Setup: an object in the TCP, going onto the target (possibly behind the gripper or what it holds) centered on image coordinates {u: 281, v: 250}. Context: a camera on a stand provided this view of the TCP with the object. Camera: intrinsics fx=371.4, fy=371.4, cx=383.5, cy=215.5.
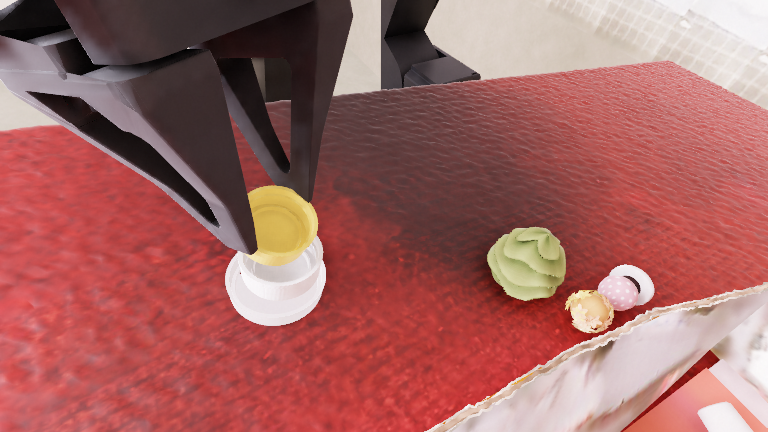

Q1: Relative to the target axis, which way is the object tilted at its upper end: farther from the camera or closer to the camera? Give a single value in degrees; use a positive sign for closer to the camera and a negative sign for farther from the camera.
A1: +14
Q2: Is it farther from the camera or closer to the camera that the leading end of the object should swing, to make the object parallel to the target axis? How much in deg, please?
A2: 14 degrees closer
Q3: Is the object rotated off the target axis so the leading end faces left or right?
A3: left
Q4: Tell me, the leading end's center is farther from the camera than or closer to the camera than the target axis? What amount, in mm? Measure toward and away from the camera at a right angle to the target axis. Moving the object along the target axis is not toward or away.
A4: 6 mm farther
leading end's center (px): (272, 233)
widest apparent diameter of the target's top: 86 px
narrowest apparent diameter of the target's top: 65 px
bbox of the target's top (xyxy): [237, 220, 323, 285]
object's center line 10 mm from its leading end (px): (277, 222)
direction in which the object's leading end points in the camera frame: [-0.41, 0.48, 0.77]
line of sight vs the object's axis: 28 degrees
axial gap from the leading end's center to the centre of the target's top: 4 mm
